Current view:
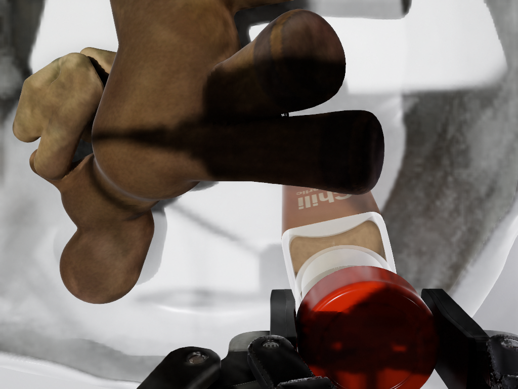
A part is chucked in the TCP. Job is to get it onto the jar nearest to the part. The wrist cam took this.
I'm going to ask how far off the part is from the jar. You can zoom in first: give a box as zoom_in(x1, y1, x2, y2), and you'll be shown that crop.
zoom_in(230, 149, 470, 389)
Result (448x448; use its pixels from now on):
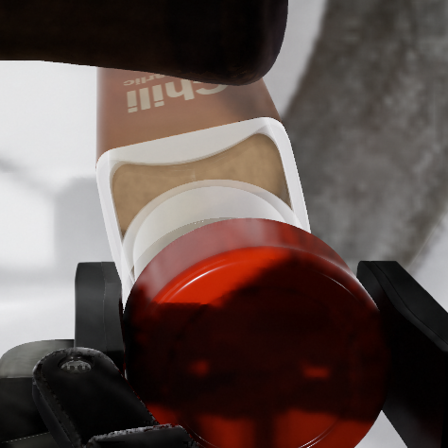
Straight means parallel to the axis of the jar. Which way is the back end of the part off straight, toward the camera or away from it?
Toward the camera, by 11°.
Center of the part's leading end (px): [242, 331]
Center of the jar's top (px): [222, 302]
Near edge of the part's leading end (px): [216, 218]
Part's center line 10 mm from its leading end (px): [254, 359]
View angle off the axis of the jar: 38 degrees
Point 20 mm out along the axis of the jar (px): [237, 374]
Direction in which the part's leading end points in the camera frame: [0.02, -0.19, 0.98]
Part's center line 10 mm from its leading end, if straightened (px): [251, 369]
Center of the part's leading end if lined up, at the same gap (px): [229, 334]
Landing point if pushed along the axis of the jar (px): [235, 298]
